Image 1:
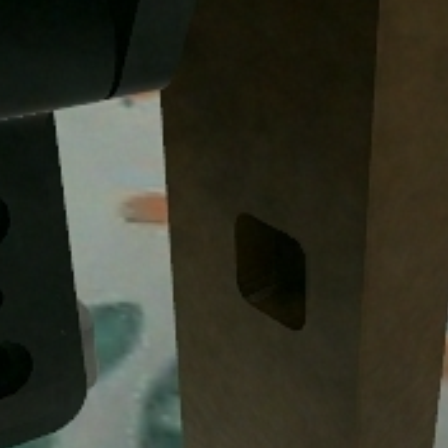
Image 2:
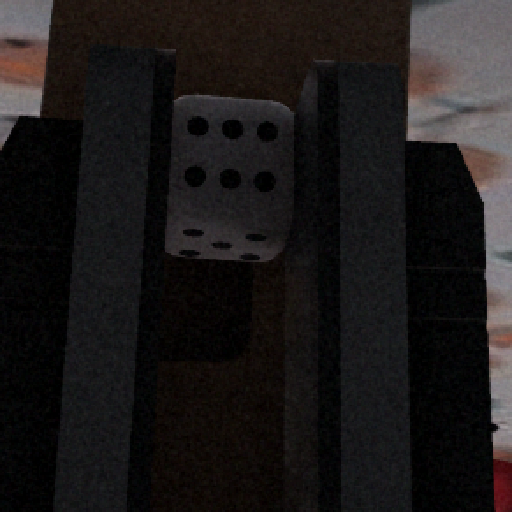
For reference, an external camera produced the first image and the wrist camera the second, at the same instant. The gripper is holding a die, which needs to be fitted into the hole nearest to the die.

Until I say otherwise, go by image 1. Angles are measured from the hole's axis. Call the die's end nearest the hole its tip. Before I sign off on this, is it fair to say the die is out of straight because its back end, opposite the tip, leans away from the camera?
Yes

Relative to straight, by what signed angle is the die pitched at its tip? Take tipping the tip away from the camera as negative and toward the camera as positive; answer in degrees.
+8°

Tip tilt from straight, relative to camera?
8° toward the camera.

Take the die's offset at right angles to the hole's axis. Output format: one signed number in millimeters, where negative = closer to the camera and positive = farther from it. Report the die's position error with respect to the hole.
5.2

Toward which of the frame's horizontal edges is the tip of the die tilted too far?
Toward the bottom edge

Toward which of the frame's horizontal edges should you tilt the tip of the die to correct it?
Toward the top edge

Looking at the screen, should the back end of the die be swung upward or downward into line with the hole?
downward

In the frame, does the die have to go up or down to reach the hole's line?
It has to go down in the frame.
